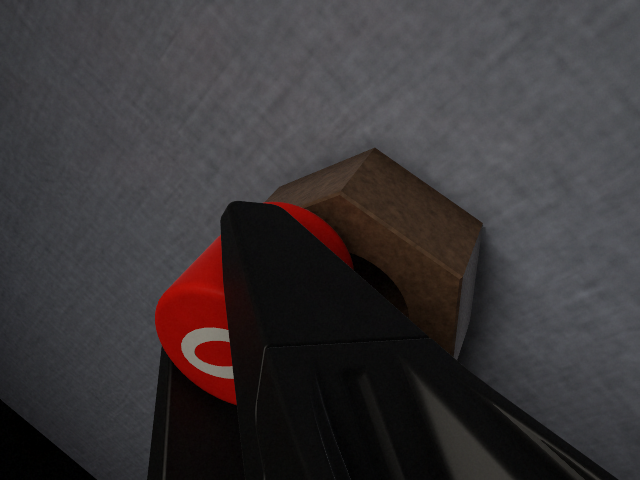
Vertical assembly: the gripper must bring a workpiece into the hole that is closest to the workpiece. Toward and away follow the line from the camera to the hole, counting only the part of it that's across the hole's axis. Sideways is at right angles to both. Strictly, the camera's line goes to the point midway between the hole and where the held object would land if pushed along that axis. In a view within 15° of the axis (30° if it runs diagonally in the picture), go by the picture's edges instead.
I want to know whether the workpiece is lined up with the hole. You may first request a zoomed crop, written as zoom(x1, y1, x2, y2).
zoom(140, 80, 480, 420)
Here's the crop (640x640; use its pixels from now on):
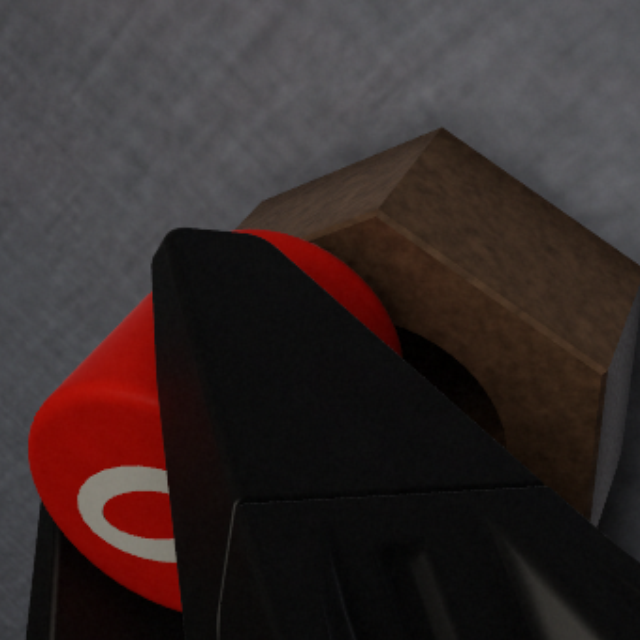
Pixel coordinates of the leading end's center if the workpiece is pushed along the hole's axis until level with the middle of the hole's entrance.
(296, 323)
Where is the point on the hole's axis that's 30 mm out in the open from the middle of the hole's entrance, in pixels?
(267, 618)
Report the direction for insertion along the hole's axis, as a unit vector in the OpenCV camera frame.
[0.40, -0.54, 0.74]
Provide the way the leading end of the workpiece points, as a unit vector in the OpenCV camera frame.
[0.39, -0.54, 0.75]
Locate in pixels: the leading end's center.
(287, 335)
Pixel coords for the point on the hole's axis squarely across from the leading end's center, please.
(374, 438)
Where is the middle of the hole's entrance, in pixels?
(382, 424)
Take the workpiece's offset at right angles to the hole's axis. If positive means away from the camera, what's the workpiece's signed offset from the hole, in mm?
-5.8 mm
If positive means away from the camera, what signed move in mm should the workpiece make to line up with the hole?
+5.8 mm
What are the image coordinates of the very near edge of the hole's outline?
(441, 347)
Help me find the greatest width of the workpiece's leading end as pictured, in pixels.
255
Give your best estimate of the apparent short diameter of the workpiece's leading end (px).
182
